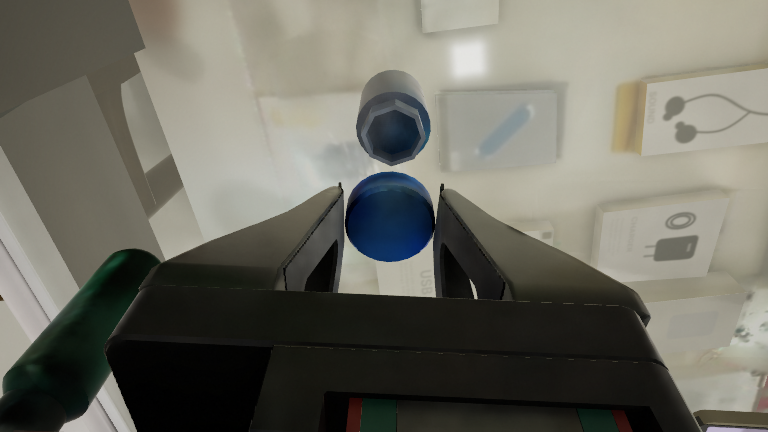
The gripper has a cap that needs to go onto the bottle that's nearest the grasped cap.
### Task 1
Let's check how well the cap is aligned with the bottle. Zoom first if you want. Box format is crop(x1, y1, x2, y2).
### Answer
crop(260, 50, 480, 270)
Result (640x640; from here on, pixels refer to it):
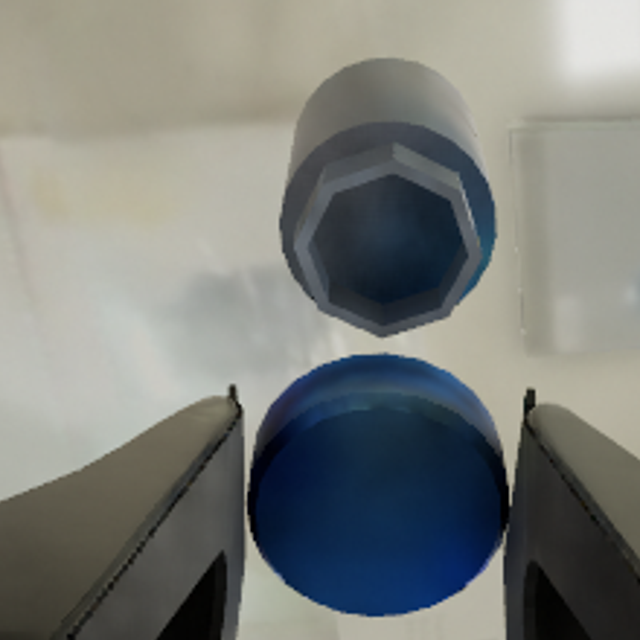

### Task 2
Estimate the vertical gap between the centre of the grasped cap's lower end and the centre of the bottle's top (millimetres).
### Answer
20.7

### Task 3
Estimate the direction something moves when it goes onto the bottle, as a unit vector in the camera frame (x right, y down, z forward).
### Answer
[0.01, -0.49, 0.87]

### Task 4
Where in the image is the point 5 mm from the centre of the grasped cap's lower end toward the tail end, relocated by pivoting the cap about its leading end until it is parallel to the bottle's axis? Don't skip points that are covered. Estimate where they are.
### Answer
(377, 490)

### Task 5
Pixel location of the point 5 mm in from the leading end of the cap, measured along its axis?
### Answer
(377, 491)

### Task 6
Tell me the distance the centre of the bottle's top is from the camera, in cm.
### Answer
16.2 cm

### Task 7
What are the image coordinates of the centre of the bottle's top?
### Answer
(388, 252)

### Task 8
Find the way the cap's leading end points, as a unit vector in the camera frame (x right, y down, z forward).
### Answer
[0.00, -0.51, 0.86]

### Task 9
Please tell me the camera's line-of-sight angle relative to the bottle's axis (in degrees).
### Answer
20

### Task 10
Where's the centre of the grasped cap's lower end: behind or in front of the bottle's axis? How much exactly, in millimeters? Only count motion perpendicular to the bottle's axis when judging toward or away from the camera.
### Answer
15.7 mm behind

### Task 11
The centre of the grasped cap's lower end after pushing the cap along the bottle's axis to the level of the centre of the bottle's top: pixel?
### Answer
(377, 381)

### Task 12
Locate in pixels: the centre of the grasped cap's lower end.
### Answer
(377, 466)

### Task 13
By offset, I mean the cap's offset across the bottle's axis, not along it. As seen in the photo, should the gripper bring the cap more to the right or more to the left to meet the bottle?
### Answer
It should bring it more to the right.

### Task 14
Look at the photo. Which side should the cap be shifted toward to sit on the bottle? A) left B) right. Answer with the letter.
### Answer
B
